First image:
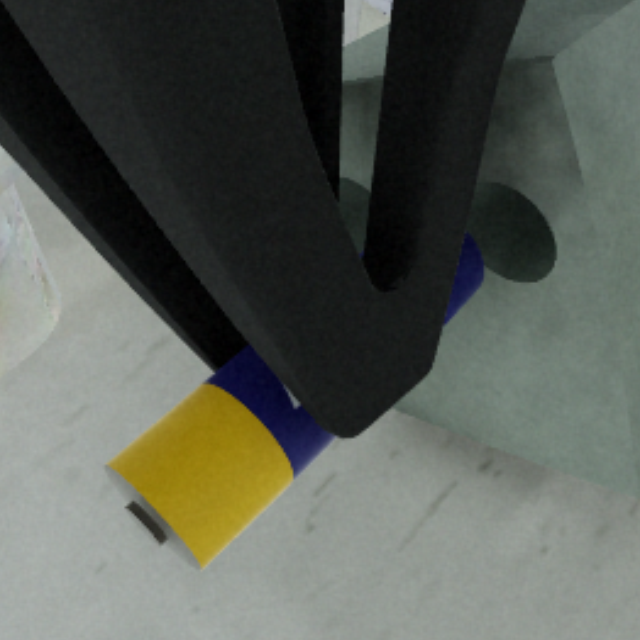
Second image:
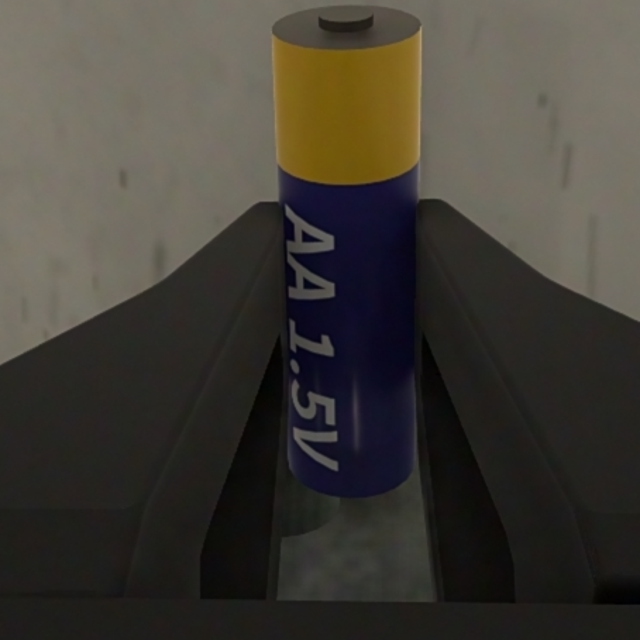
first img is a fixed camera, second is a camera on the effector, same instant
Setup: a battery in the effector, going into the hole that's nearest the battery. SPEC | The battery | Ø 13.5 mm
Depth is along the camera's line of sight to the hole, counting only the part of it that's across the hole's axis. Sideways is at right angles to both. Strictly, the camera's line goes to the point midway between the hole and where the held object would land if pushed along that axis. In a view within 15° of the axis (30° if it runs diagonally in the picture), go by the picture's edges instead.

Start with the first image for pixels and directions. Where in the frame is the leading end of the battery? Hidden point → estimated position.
(440, 253)
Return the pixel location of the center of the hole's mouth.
(504, 233)
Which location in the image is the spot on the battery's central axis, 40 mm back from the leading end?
(213, 463)
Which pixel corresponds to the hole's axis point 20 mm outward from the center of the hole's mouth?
(401, 333)
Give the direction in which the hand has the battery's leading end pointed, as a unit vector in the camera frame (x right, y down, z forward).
[0.62, -0.53, 0.57]
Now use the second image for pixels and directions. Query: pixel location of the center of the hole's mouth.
(271, 495)
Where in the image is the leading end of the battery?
(351, 461)
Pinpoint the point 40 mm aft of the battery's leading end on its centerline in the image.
(347, 113)
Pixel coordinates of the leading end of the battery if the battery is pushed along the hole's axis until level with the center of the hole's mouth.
(349, 487)
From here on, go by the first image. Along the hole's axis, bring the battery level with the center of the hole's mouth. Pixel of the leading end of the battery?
(455, 239)
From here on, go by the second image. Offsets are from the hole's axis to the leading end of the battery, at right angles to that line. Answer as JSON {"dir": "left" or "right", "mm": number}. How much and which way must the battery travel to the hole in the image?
{"dir": "left", "mm": 8}
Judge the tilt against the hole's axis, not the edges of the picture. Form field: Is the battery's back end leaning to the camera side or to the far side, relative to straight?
The back end leans 3° to the camera side.
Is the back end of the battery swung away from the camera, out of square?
No
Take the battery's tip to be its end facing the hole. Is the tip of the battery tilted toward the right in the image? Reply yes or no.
yes
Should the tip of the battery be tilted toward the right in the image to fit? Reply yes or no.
no
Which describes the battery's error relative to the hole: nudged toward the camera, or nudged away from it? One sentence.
It's nudged away from the camera.
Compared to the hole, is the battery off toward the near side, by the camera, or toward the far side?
Toward the far side, 3 mm.
